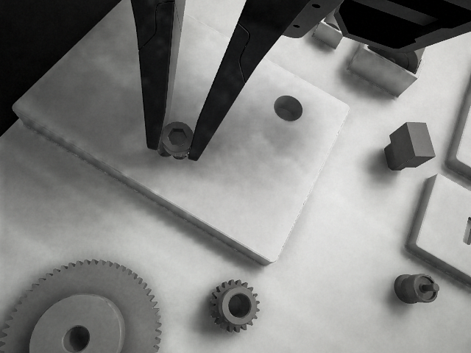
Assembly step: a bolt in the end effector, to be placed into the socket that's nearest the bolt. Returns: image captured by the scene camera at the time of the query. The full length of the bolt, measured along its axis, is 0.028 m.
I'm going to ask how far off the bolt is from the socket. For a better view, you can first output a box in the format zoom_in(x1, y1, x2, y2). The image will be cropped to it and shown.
zoom_in(130, 90, 230, 190)
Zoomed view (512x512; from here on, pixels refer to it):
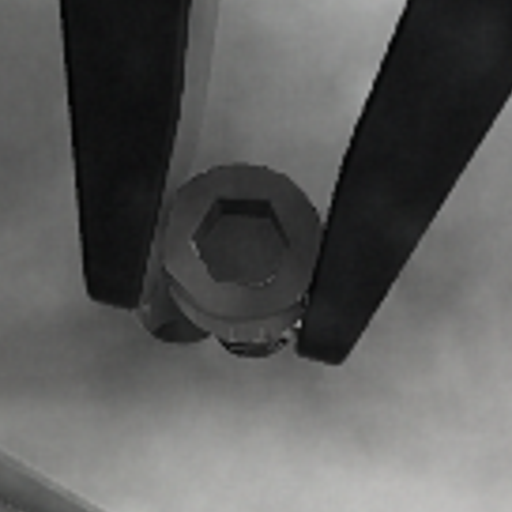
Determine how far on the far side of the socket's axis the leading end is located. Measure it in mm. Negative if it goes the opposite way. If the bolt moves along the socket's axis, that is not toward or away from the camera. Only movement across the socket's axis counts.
-6.2
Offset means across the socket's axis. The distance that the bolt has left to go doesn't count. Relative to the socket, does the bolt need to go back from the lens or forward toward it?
Back from the lens, 6.2 mm.
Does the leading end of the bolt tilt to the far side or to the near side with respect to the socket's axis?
far side
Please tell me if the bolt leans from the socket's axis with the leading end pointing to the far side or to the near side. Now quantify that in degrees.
13° to the far side
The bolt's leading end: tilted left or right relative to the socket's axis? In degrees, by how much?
3° right
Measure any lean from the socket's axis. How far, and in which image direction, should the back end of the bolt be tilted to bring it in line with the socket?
3° to the right
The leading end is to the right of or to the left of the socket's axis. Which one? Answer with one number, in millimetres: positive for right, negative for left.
6.9
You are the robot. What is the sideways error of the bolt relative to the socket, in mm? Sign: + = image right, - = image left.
+6.9 mm
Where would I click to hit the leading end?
x=254, y=317
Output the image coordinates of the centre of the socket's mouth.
x=181, y=301
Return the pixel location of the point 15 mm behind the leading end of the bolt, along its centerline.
x=248, y=280
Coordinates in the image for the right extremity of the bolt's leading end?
x=299, y=315
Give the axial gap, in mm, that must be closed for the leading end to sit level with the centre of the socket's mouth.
9.4 mm
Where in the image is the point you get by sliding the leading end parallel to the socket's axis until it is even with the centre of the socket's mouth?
x=254, y=356
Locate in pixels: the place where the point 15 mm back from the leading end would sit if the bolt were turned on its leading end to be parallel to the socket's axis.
x=255, y=243
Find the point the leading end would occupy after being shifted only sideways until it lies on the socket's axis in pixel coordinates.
x=177, y=258
